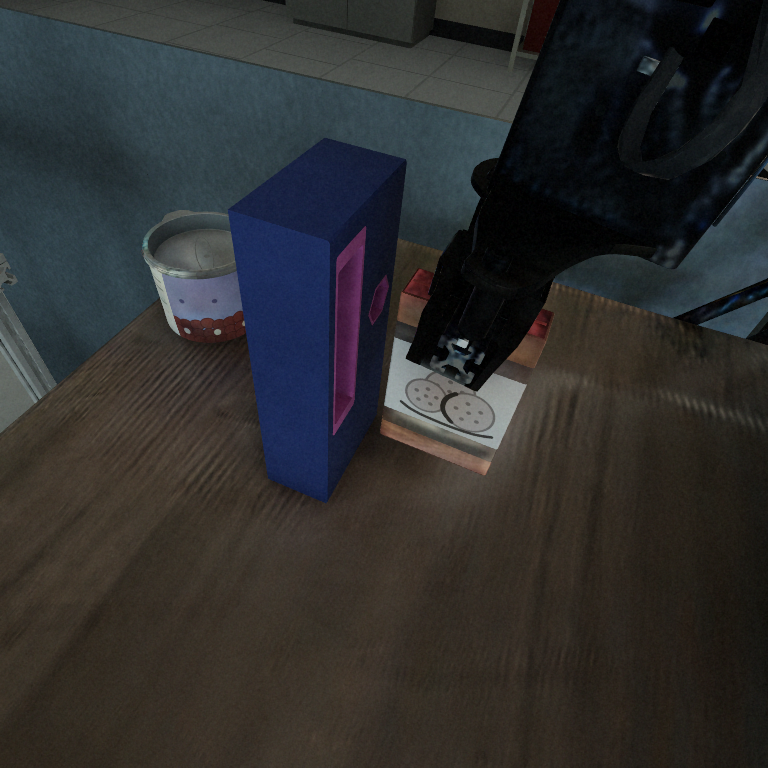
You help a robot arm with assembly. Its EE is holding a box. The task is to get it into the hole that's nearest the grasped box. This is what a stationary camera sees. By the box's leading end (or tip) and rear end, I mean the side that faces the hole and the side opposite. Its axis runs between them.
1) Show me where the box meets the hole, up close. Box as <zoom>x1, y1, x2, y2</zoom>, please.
<zoom>260, 170, 610, 520</zoom>
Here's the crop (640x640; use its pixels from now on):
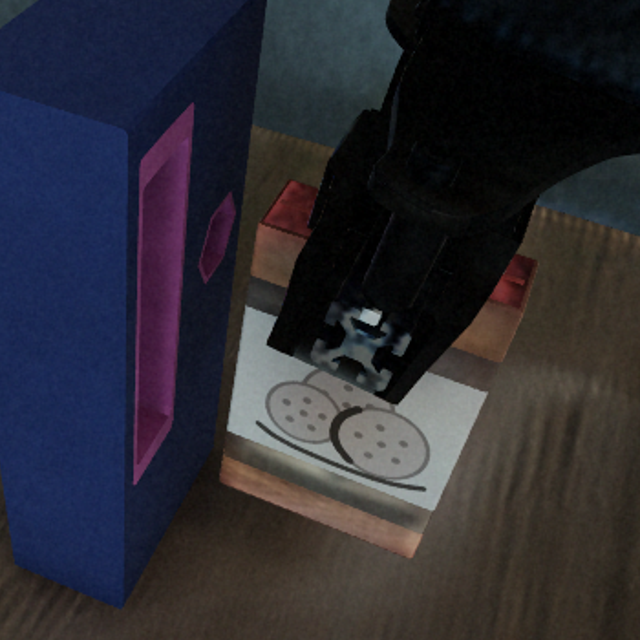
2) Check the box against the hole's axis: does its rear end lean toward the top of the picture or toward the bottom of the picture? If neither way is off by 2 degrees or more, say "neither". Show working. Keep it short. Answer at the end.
Leading end at (248, 349)
30 mm back along its center line: (386, 400)
If it were straight, that would be at (387, 398)
The difference has a component of 2.4 px toward the bottom of the picture
At about 5.01 px/mm, that's 2.4 / 5.01 = 0.5 mm
Its rear end leans asin(0.5 / 30) = 1° that way, so its leading end points toward the top of the picture
Final answer: neither
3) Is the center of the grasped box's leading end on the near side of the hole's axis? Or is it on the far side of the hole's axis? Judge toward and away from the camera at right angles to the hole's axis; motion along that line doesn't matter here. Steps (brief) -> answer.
Leading end at (248, 349), hole at (159, 320)
Gap along the axis ≈ 20.8 mm
Pushed straight in, it lands at (157, 317)
Its miss has a component of 3.1 px to the near side
Scale that way ≈ 1.39 px/mm
Offset = 3.1 / 1.39 = 2.2 mm
Final answer: Near side
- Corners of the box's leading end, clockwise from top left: (288, 176), (243, 438), (217, 485), (256, 222)
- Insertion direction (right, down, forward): [-0.92, -0.34, 0.20]
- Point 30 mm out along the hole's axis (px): (291, 366)
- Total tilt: 1 degree
